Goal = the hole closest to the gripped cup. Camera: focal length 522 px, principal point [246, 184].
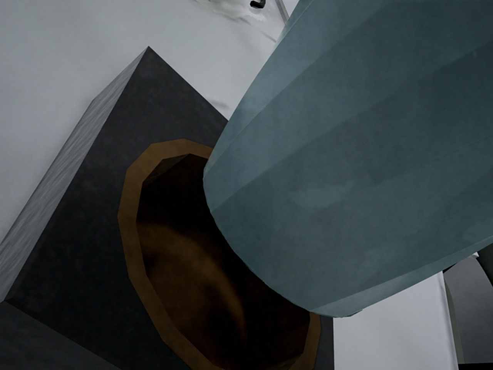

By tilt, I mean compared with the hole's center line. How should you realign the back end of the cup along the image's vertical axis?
Tilt it down
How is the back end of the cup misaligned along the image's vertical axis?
Tilted up
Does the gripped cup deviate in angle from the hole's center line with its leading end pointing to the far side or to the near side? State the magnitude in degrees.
2° to the far side
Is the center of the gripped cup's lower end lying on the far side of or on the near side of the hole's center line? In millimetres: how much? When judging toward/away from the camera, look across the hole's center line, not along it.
3.7 mm to the far side
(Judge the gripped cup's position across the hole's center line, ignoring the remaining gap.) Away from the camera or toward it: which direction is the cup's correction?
Toward the camera.
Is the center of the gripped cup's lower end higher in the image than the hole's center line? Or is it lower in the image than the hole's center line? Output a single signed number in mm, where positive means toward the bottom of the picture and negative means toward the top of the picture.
0.0
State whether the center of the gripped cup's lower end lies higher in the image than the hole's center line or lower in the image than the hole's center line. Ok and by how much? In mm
0.0 mm
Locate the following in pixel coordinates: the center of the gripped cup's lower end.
[292, 223]
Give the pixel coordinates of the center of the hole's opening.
[233, 257]
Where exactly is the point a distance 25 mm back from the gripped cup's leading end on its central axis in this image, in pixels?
[353, 163]
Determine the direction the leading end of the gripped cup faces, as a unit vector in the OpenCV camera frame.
[-0.58, 0.65, 0.49]
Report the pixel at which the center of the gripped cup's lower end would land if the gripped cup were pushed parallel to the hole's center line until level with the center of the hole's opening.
[240, 253]
